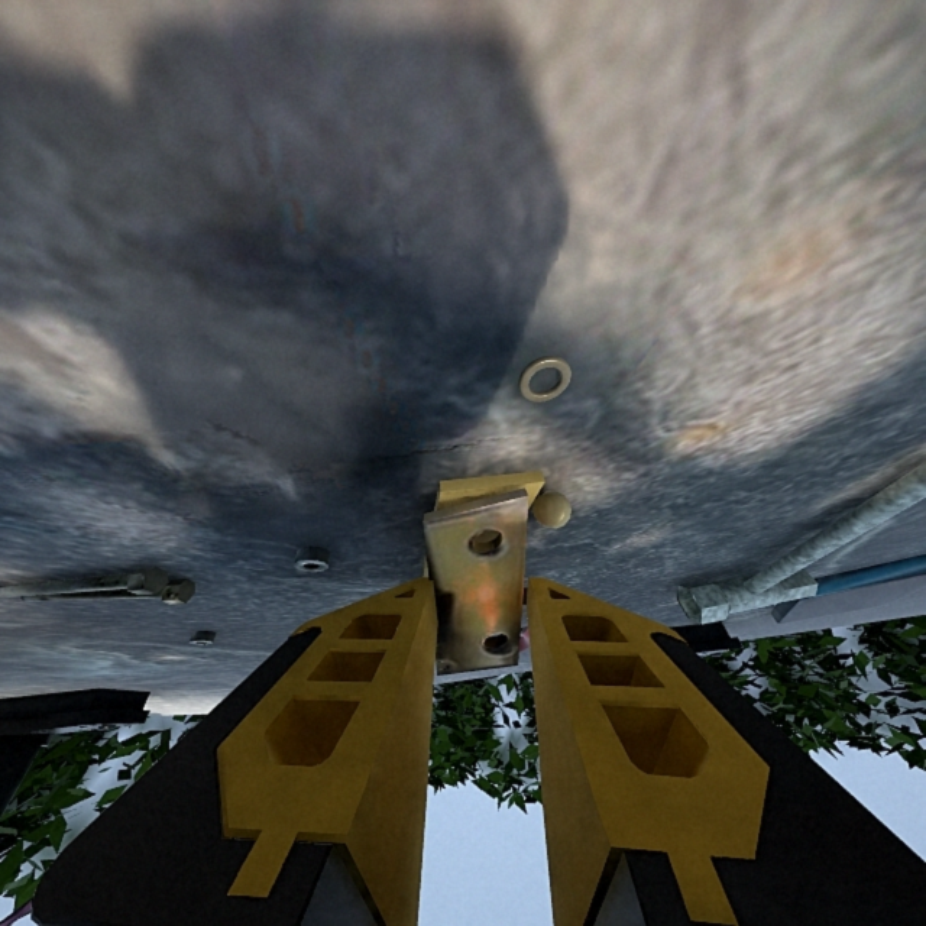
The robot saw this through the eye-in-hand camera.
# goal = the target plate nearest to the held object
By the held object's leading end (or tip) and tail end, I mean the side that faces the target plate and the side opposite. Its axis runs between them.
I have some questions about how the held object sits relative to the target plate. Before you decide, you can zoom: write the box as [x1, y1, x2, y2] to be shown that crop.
[310, 370, 660, 720]
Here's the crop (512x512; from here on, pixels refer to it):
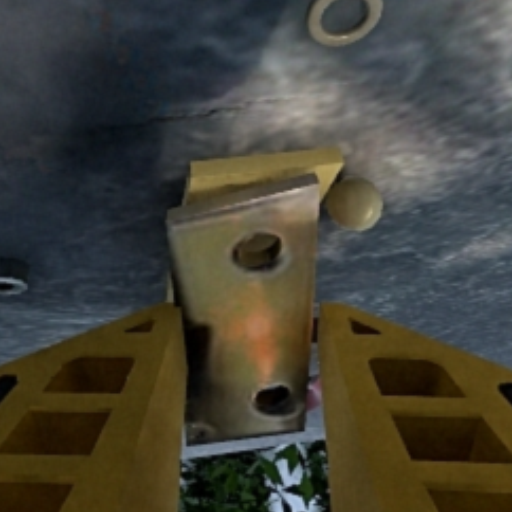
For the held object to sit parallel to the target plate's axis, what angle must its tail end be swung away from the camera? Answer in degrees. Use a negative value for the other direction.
26
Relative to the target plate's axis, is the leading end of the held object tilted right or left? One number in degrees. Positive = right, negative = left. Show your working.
Leading end at (241, 321)
10 mm back along its center line: (245, 365)
If it were straight, that would be at (248, 375)
The difference has a component of 2.1 px left
At about 5.29 px/mm, that's 2.1 / 5.29 = 0.4 mm
Its tail end leans asin(0.4 / 10) = 2° that way, so its leading end points right
=> 2
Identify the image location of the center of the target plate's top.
(233, 253)
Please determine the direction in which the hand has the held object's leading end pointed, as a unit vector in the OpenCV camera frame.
[-0.02, -0.42, 0.91]
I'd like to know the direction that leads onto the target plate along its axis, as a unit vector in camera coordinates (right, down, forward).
[-0.10, -0.77, 0.63]
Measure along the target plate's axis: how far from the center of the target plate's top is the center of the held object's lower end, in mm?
15.3 mm
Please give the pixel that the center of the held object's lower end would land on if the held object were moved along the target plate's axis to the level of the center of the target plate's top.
(233, 252)
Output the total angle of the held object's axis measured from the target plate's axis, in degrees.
26 degrees
